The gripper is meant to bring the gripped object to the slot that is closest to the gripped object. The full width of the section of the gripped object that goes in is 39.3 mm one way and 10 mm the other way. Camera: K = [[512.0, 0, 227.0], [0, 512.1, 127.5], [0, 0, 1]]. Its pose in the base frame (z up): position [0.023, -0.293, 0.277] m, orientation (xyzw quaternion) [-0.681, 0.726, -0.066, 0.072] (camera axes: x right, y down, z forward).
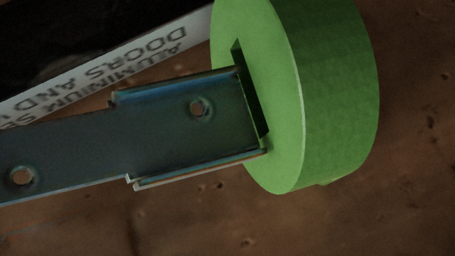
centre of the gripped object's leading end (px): x=251, y=110
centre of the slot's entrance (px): x=248, y=88
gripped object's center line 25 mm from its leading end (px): x=196, y=123
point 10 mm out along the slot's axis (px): x=226, y=93
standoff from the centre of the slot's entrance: 2.2 mm
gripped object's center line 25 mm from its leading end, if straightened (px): x=195, y=124
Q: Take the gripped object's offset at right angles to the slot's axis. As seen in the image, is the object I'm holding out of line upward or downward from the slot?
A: downward
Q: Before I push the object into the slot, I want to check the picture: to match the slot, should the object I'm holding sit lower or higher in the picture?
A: higher
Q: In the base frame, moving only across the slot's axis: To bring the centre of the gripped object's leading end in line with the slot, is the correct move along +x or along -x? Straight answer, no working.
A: +x
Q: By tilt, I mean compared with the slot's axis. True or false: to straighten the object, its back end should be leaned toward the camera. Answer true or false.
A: false
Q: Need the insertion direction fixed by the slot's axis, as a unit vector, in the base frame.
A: [0.23, -0.93, -0.27]
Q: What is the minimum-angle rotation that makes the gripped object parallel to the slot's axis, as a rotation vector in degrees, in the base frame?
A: [-4, -1, 0]
